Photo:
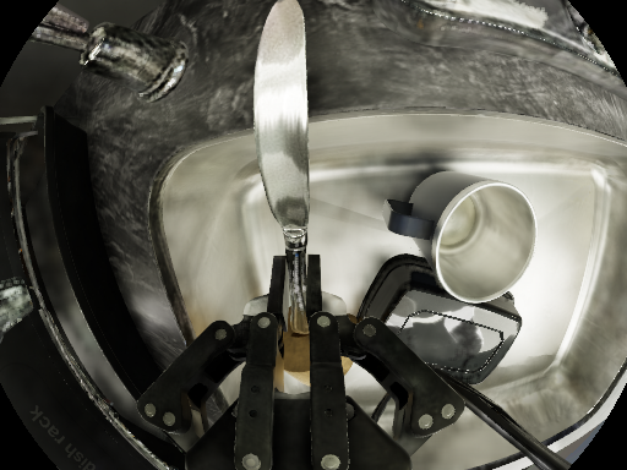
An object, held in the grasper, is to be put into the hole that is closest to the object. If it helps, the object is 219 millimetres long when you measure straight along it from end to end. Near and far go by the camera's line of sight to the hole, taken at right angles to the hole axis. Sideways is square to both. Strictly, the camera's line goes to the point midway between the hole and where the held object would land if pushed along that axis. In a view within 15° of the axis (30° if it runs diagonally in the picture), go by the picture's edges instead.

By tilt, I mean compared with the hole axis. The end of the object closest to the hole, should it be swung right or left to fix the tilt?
It should be swung right.

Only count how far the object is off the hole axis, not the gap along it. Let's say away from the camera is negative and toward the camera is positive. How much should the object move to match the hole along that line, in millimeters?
-2.9 mm

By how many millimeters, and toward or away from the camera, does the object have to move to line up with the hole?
2.9 mm away from the camera.

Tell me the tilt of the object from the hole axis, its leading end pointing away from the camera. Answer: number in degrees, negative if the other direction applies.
+16
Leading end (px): (305, 333)
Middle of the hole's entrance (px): (302, 333)
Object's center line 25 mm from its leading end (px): (303, 320)
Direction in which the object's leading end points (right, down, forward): [0.02, 0.74, 0.67]
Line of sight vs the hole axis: 37°
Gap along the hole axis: 1.7 mm
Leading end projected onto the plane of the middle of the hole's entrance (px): (305, 334)
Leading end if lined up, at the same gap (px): (301, 332)
